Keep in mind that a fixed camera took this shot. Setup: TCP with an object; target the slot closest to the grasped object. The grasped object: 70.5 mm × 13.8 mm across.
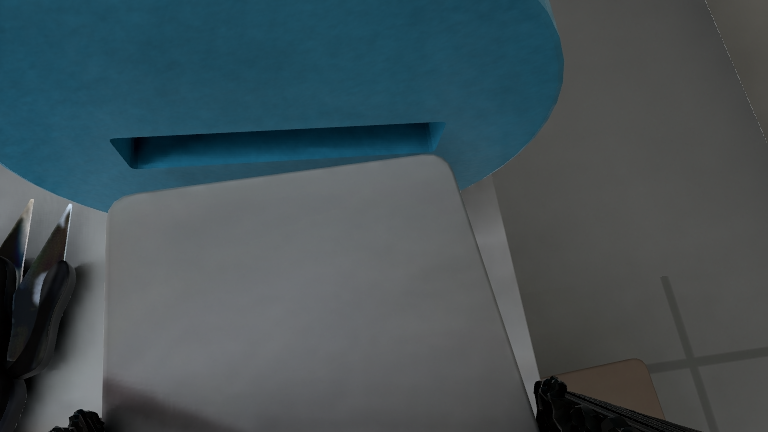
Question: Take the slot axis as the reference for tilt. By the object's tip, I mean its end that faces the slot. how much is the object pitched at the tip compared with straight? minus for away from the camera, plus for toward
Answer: -8°
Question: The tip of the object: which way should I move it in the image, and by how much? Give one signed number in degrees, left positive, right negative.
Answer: -5°
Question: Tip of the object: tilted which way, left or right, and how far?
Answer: 5° to the left
